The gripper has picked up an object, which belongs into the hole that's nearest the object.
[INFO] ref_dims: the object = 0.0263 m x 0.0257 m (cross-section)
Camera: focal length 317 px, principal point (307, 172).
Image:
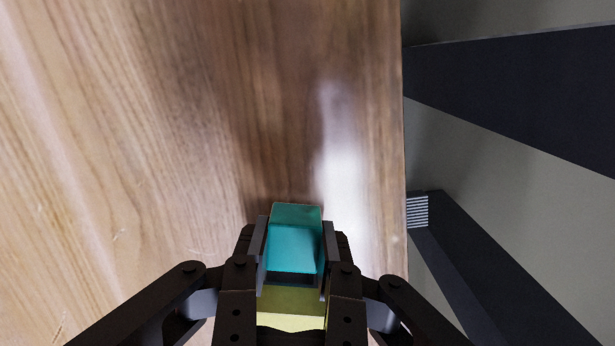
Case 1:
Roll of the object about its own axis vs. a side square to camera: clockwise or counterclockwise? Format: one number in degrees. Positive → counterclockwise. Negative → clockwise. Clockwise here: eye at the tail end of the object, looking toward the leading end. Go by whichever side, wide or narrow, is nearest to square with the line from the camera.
1
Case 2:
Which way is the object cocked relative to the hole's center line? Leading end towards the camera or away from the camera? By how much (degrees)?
towards, 22°
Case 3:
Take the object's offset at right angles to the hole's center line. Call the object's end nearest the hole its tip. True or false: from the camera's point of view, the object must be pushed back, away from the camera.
True
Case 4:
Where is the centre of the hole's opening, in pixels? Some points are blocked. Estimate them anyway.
(291, 260)
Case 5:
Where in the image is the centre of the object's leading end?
(292, 258)
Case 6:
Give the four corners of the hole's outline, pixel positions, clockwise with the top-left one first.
(269, 238), (316, 242), (315, 285), (263, 281)
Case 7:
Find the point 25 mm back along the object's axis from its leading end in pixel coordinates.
(295, 216)
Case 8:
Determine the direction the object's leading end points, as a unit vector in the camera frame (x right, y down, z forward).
[-0.09, 0.94, 0.33]
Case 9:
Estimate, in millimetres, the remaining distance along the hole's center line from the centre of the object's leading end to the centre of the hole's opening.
6.6 mm
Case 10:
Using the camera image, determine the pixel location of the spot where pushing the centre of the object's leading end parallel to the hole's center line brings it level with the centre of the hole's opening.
(291, 265)
